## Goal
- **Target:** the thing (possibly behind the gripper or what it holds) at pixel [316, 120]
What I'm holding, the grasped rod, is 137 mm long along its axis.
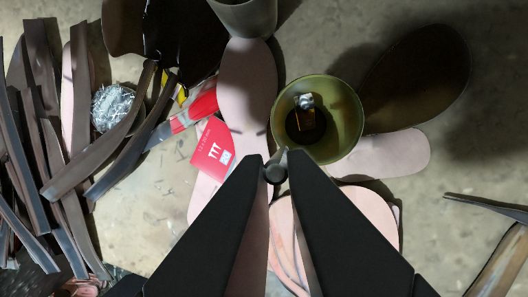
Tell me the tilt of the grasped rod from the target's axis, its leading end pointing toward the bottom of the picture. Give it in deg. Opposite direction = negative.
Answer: 1

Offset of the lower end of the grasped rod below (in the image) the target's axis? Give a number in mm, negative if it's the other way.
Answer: 21.9

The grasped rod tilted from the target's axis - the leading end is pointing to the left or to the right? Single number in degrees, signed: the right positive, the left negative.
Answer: 0

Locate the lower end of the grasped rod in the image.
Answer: (284, 148)

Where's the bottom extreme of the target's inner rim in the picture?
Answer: (315, 164)

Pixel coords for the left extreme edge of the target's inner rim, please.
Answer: (272, 120)

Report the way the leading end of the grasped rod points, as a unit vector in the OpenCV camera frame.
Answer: [0.10, -0.04, 0.99]

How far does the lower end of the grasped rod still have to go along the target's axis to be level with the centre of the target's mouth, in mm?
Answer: Unclear from nearly end-on: probably 8 to 30 mm. A look from the side would settle it.

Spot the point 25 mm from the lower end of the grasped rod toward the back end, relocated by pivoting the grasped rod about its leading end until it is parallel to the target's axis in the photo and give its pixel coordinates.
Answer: (284, 151)

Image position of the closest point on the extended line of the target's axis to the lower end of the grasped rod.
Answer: (318, 119)

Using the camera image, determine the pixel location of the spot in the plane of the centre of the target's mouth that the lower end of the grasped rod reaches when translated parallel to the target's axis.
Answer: (284, 147)
